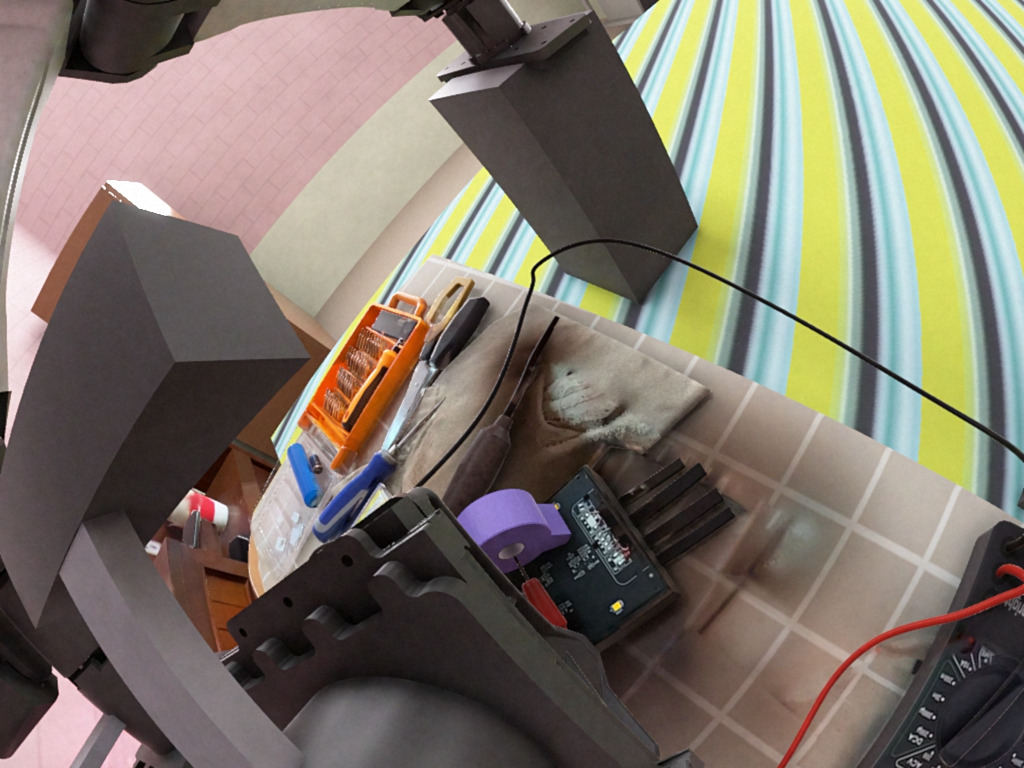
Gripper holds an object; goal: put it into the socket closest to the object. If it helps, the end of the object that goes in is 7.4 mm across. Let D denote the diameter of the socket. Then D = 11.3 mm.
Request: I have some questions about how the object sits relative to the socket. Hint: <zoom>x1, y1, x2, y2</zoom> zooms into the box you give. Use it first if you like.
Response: <zoom>460, 520, 570, 630</zoom>
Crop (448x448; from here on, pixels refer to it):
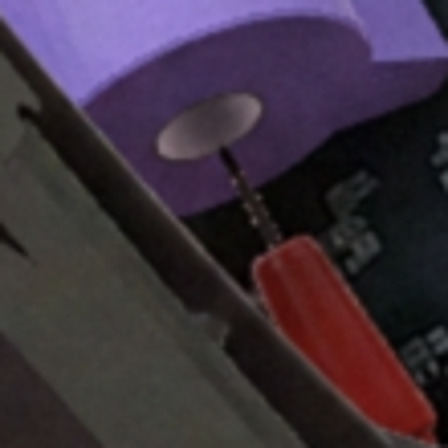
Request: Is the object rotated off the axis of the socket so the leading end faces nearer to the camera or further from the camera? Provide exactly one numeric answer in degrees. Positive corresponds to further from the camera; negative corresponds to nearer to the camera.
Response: -16
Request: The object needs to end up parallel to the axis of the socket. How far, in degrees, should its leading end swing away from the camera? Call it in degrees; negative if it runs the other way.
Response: +16
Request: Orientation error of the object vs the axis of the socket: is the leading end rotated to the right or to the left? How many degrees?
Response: Left, 3 degrees
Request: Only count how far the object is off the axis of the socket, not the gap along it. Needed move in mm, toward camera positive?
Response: 1.9 mm
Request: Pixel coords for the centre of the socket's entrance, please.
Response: [209, 127]
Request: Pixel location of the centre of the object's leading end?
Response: [218, 141]
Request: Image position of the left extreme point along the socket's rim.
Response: [159, 151]
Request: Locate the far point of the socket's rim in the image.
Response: [220, 149]
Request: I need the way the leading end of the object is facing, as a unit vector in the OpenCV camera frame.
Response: [-0.47, -0.74, 0.48]
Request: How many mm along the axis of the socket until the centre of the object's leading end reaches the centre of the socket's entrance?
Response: 1.0 mm
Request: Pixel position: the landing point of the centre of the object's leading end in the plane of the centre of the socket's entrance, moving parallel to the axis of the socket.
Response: [214, 134]
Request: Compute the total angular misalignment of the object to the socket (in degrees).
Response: 16 degrees
